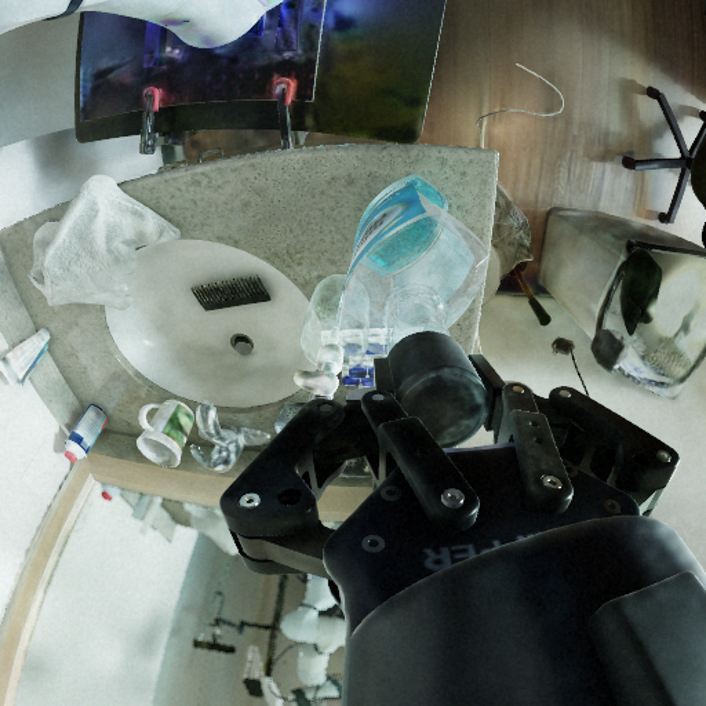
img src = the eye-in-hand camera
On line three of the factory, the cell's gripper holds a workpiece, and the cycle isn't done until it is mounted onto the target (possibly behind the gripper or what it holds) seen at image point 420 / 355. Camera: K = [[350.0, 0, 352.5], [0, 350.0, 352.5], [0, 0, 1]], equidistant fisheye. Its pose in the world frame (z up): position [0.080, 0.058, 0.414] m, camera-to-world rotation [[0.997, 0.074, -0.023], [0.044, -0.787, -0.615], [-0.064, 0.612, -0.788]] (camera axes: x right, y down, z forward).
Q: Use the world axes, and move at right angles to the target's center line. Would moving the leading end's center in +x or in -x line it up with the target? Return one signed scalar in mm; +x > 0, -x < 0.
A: -1
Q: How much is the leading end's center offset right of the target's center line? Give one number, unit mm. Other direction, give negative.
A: +2
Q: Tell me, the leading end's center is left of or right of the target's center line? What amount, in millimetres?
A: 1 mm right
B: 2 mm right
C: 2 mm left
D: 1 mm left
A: B
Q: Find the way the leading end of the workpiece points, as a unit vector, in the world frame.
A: [-0.02, -0.28, -0.96]
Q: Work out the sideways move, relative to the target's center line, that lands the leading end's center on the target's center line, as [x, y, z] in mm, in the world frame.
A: [-0.9, -3.0, 0.0]
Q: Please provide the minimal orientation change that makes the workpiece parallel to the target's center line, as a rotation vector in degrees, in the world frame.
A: [16, -1, 0]
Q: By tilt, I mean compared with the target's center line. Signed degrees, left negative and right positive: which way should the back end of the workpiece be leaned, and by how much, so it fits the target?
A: -6°
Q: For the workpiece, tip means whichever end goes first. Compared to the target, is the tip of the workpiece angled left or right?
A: Left.
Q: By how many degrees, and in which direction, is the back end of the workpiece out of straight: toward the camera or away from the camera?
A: 15°, toward the camera
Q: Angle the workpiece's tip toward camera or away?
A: toward
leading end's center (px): [426, 369]
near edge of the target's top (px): [416, 328]
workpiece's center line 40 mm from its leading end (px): [441, 410]
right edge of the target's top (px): [452, 350]
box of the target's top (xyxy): [389, 329, 451, 378]
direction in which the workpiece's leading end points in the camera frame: [0.02, -0.37, 0.93]
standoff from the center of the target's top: 15 mm
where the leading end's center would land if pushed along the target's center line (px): [423, 350]
